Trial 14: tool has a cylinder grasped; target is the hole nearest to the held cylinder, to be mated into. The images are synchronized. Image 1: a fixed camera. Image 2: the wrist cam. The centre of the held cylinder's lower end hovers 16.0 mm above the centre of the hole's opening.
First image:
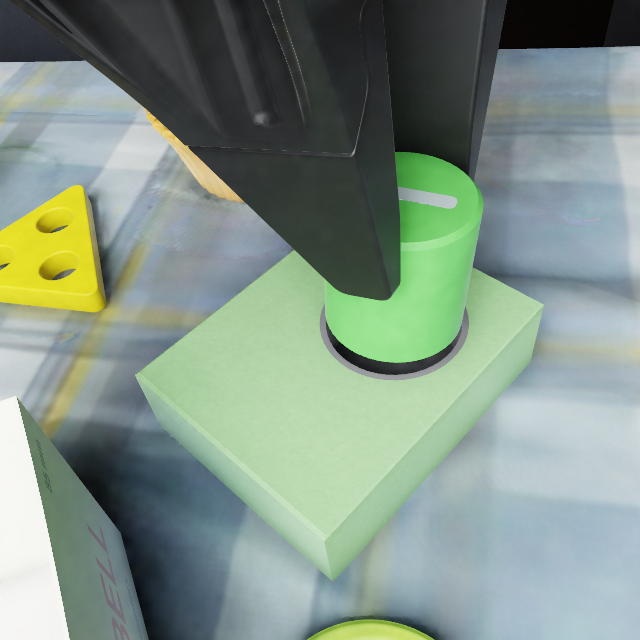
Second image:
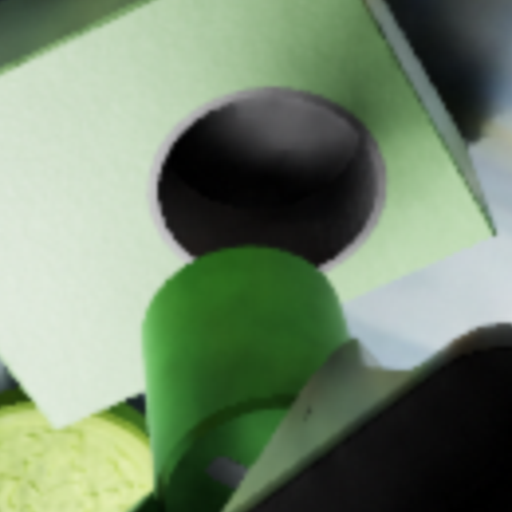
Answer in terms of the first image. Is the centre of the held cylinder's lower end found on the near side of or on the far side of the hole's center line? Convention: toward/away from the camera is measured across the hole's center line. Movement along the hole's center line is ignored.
Near side
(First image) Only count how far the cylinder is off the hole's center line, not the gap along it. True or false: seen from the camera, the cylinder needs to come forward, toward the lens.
False
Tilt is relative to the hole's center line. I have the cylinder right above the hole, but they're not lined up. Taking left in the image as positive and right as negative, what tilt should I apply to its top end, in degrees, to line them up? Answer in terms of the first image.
4°
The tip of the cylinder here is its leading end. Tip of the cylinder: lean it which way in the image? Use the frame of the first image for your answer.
Right
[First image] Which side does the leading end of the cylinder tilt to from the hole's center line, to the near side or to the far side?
Near side
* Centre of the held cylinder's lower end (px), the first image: [393, 313]
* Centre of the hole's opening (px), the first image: [393, 319]
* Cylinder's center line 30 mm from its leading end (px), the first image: [402, 193]
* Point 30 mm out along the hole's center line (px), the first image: [392, 223]
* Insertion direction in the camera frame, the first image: [0.09, 0.65, 0.76]
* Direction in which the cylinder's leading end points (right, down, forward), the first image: [0.03, 0.68, 0.73]
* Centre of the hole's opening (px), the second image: [267, 190]
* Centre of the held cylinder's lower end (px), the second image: [241, 326]
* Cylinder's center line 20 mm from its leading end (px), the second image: [262, 433]
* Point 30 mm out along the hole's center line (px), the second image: [283, 333]
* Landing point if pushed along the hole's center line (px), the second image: [236, 252]
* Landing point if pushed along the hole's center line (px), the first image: [393, 359]
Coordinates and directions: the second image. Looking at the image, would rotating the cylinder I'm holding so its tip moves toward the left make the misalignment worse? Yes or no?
Yes
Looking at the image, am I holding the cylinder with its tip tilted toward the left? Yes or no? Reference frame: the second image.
Yes
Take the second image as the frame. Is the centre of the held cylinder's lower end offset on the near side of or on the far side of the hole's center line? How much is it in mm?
Far side, 10.5 mm
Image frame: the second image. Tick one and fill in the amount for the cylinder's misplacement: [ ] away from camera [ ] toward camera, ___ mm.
Away from camera, 10.5 mm
